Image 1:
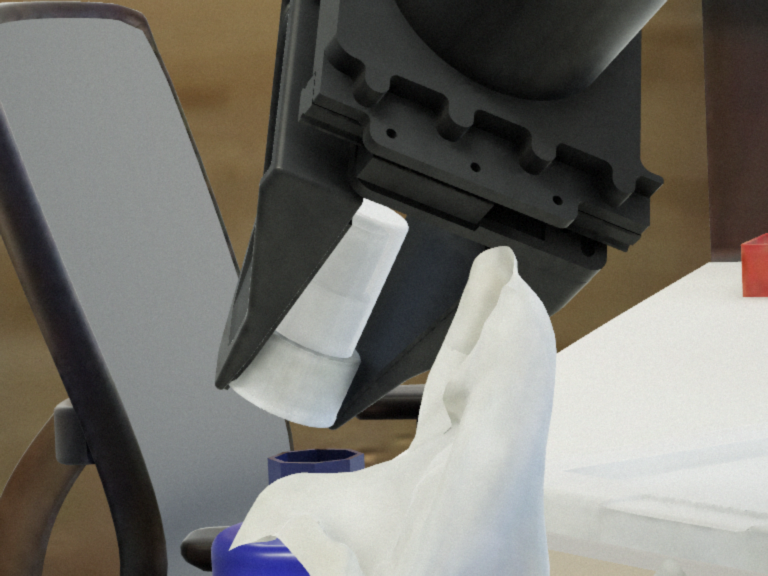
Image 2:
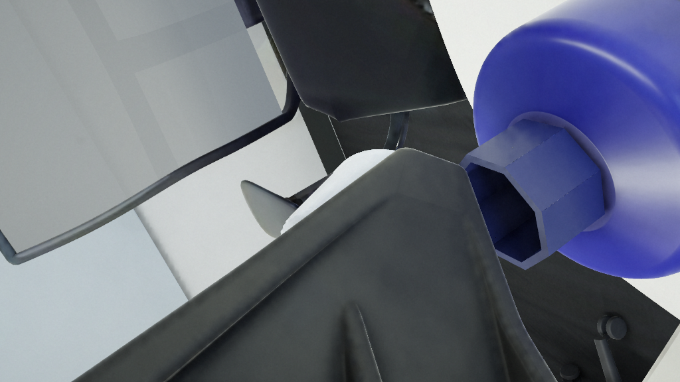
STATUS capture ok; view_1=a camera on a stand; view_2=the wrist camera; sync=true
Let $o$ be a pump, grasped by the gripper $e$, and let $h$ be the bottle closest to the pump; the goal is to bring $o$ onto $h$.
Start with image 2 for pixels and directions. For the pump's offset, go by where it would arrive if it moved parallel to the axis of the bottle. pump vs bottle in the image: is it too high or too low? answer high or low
high
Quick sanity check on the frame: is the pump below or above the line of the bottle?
Above
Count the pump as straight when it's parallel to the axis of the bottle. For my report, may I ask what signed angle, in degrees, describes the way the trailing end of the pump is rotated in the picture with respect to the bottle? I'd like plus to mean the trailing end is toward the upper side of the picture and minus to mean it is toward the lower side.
-15°
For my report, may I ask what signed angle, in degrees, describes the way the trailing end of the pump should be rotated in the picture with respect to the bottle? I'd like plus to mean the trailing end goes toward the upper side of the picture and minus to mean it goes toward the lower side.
+15°
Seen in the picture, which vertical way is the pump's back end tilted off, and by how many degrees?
Down, 15°
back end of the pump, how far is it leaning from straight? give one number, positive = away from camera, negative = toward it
-24°
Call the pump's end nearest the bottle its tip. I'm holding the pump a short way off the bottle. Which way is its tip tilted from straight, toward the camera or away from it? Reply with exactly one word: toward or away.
away
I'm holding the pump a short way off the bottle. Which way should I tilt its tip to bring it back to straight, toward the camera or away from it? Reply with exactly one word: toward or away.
toward
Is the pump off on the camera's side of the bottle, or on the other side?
the other side
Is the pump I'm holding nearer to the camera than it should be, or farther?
It's farther than it should be.
